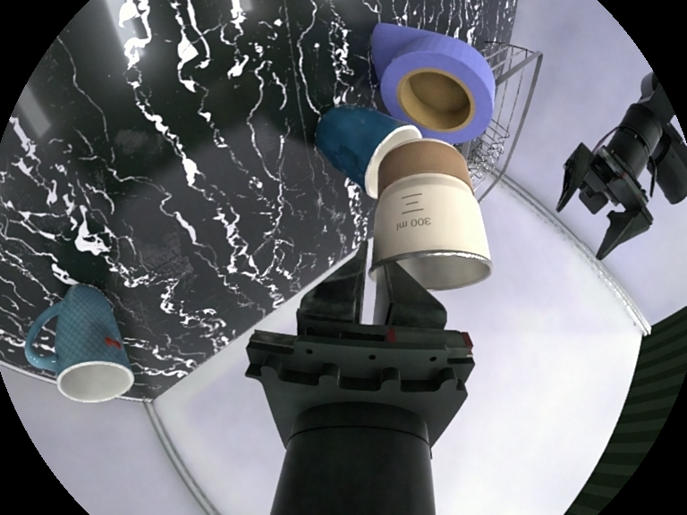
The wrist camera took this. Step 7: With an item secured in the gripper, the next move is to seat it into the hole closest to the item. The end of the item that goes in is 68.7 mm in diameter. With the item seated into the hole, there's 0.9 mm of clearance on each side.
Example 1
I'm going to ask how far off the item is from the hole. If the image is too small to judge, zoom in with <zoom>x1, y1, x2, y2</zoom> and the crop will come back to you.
<zoom>290, 60, 600, 370</zoom>
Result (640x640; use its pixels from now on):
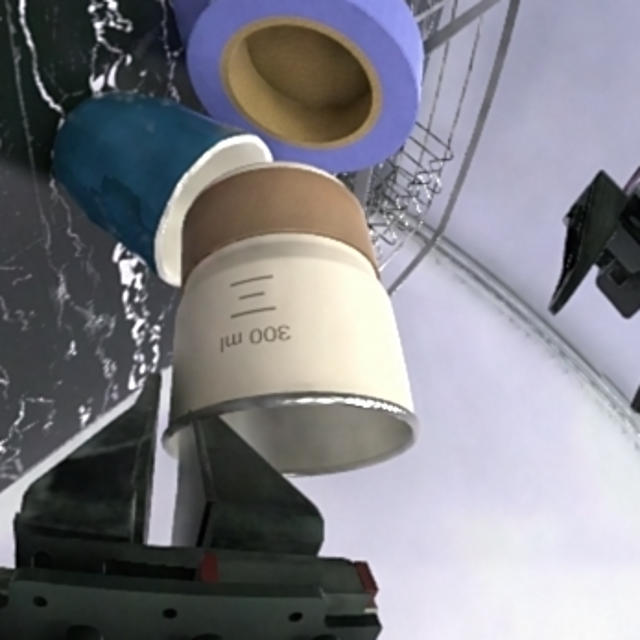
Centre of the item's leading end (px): x=272, y=221
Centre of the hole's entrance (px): x=299, y=87
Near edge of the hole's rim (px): x=318, y=31
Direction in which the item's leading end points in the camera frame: [0.07, -0.94, 0.34]
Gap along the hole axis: 89.0 mm
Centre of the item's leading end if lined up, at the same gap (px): x=246, y=217
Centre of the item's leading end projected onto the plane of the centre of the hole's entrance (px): x=320, y=89
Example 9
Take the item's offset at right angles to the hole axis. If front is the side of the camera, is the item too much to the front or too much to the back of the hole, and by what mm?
Too much to the front, 3.9 mm.
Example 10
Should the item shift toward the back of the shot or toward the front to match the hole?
Toward the back
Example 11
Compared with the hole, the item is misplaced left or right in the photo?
Right
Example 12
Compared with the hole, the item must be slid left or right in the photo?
Left
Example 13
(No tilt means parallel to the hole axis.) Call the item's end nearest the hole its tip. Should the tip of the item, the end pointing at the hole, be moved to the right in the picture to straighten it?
Yes
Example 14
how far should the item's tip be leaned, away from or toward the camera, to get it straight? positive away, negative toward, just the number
-7°
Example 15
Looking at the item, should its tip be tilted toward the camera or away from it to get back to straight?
toward
